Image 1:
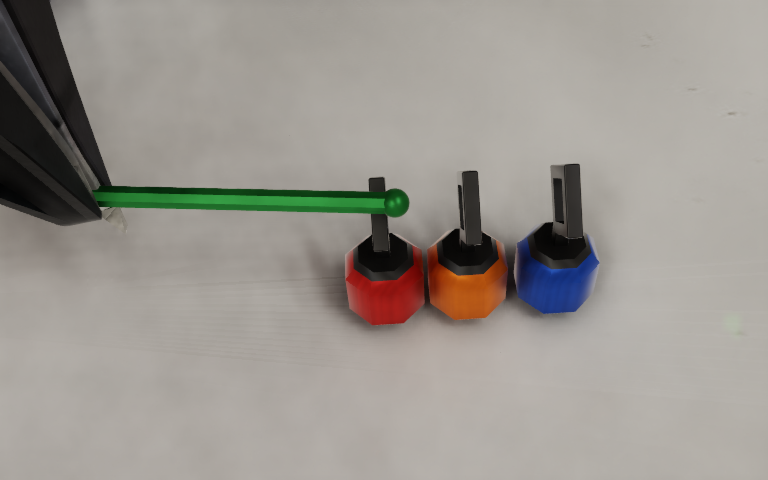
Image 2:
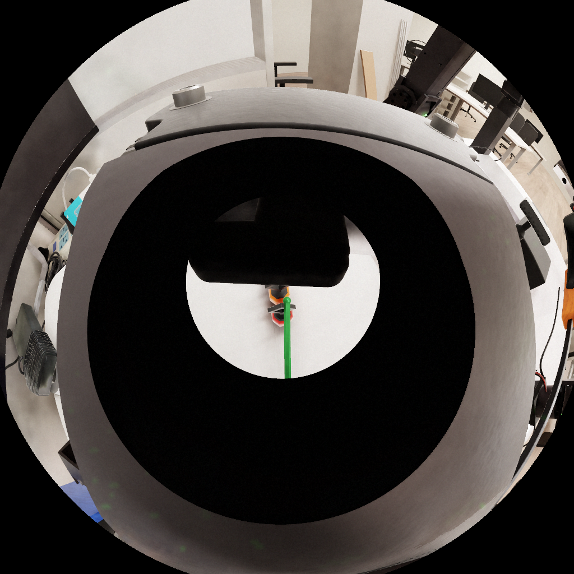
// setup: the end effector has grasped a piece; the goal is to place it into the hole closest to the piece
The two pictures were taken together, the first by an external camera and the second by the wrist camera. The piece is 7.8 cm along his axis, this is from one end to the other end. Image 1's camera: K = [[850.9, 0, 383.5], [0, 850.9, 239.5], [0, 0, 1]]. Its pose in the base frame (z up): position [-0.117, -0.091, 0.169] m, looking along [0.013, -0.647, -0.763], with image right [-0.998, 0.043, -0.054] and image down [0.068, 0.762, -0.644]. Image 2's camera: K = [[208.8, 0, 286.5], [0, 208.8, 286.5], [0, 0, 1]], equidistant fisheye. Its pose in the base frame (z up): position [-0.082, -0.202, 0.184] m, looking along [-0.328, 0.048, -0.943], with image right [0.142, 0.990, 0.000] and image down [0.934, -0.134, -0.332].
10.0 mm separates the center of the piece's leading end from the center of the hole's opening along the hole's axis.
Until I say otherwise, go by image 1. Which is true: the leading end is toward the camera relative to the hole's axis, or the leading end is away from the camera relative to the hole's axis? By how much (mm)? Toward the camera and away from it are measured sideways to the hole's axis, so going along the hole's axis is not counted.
toward, 8.0 mm
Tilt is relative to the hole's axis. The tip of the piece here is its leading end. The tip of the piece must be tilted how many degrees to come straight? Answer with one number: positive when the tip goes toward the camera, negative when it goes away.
-6°
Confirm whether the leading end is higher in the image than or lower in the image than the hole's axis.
higher
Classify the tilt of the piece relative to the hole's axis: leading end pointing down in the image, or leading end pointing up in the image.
down
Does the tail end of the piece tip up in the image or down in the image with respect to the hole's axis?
up
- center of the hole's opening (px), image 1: x=461, y=207
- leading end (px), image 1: x=409, y=203
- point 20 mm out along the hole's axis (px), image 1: x=357, y=214
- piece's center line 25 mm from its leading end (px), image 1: x=275, y=200
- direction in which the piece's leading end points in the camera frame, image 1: [0.99, 0.03, -0.11]
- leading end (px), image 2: x=286, y=296
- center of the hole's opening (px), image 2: x=278, y=286
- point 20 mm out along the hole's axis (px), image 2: x=282, y=314
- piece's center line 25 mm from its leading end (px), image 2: x=287, y=335
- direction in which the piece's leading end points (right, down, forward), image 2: [-0.01, -0.95, 0.32]
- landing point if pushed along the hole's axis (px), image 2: x=284, y=282
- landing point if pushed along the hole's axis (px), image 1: x=464, y=199
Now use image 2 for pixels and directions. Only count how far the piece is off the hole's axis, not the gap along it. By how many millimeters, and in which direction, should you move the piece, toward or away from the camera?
6.7 mm away from the camera
